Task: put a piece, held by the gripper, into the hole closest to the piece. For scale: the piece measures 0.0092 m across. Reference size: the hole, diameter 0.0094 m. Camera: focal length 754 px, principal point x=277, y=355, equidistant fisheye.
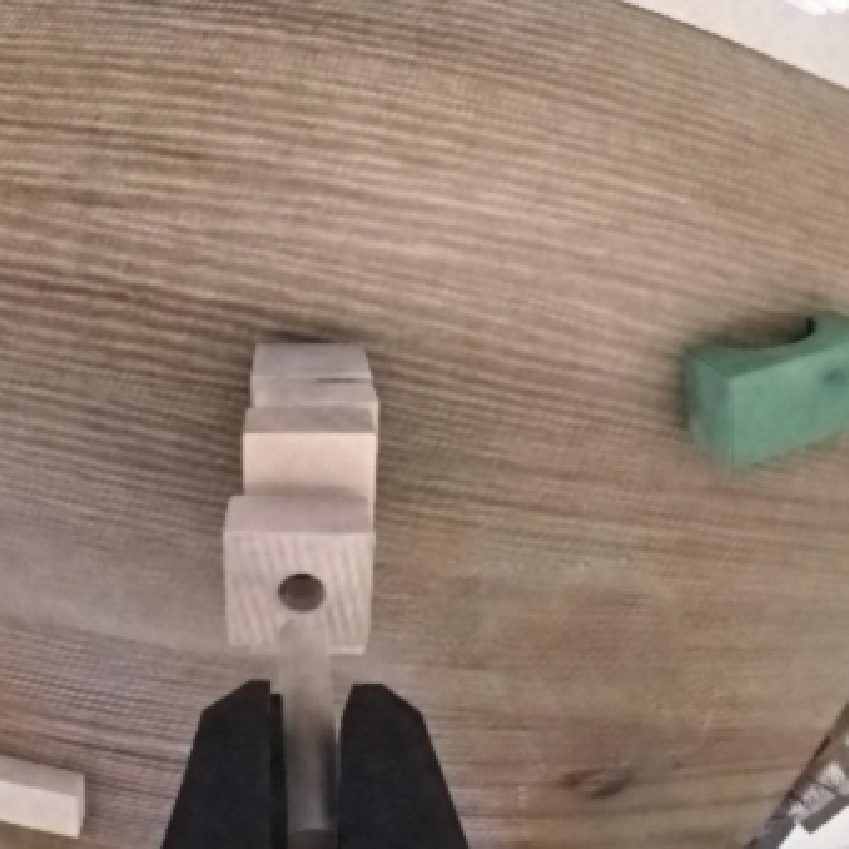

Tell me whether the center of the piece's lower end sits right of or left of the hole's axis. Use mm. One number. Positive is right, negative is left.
0.2
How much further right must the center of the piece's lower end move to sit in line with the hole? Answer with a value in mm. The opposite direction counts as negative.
-0.2
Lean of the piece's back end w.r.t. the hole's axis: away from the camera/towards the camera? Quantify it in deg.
Away, 5°
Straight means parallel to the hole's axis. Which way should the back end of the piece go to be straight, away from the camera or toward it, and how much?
Toward the camera, 5 degrees.
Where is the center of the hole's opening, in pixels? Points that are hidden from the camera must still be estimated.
x=301, y=593
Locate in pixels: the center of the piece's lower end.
x=303, y=633
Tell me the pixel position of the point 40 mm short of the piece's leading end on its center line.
x=310, y=804
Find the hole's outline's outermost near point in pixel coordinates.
x=301, y=574
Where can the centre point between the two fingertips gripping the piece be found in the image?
x=308, y=715
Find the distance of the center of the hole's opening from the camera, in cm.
15.8 cm
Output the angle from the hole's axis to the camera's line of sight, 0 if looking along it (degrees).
35°
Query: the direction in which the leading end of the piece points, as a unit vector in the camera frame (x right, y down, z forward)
[0.00, -0.37, 0.93]
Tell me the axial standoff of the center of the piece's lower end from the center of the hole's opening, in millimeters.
13.1 mm
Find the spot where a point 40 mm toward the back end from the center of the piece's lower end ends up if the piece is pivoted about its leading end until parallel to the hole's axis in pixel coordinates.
x=304, y=791
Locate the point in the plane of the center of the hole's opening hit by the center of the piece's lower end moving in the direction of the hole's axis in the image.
x=302, y=594
